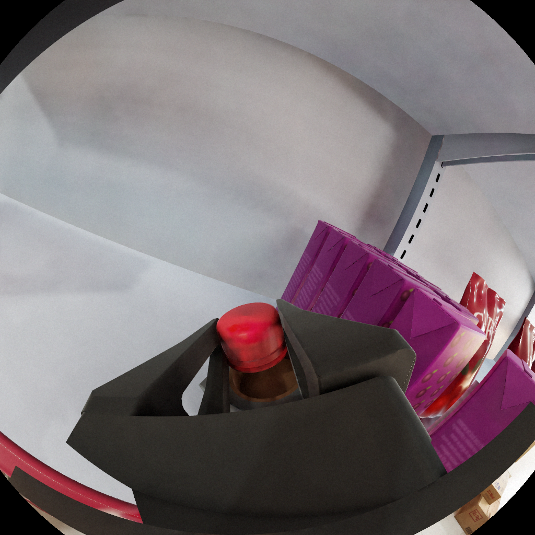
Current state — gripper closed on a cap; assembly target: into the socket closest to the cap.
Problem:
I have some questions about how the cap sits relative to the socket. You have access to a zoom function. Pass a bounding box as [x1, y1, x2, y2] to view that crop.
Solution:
[170, 280, 330, 440]
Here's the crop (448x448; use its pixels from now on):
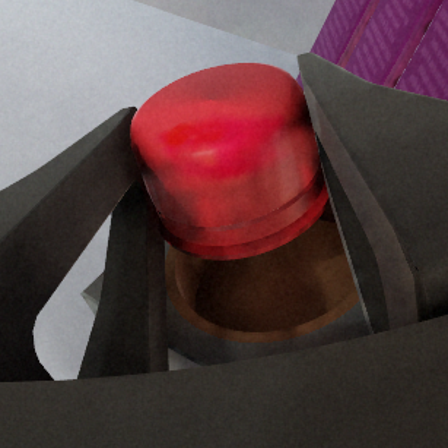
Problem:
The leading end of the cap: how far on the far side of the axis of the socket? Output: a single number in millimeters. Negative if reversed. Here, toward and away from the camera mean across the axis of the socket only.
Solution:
2.2
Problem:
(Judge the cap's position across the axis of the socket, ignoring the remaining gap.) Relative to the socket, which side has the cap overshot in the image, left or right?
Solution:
Left
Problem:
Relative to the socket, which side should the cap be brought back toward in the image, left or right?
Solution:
Right
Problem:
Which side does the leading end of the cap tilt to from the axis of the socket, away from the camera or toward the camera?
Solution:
Toward
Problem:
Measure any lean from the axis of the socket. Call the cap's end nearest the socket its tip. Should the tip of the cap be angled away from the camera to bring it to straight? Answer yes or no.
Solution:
yes
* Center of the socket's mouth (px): (273, 248)
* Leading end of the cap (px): (244, 198)
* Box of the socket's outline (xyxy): [175, 179, 376, 332]
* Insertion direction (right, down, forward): [0.23, 0.90, 0.38]
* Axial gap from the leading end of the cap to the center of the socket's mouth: 12.6 mm
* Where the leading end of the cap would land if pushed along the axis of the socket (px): (261, 244)
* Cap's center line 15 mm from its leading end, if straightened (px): (221, 134)
